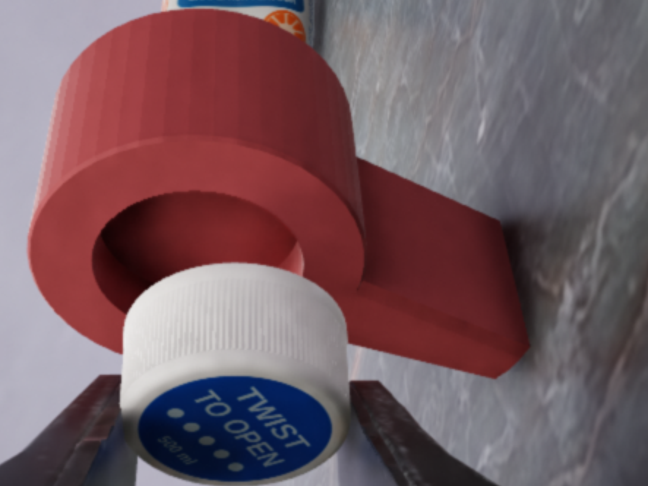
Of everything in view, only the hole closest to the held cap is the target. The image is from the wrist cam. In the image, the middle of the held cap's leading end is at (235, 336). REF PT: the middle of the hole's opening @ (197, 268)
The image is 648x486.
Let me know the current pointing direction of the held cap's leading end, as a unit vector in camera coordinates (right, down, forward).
[-0.01, -0.75, 0.66]
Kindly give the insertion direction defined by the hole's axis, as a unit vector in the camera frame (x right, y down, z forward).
[-0.01, -0.74, 0.67]
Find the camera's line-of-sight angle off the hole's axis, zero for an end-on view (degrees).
47°
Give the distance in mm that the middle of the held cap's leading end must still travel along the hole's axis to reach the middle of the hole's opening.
15 mm
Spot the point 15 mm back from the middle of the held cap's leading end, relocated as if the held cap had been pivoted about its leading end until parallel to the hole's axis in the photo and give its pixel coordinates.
(235, 427)
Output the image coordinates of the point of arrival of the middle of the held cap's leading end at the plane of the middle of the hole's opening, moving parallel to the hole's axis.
(235, 255)
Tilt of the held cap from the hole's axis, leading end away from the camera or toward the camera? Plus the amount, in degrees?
Toward, 1°
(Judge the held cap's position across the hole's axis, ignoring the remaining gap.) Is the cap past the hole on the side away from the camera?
No
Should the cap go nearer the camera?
No
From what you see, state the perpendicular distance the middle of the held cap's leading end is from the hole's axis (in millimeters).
6 mm
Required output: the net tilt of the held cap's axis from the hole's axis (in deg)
1°
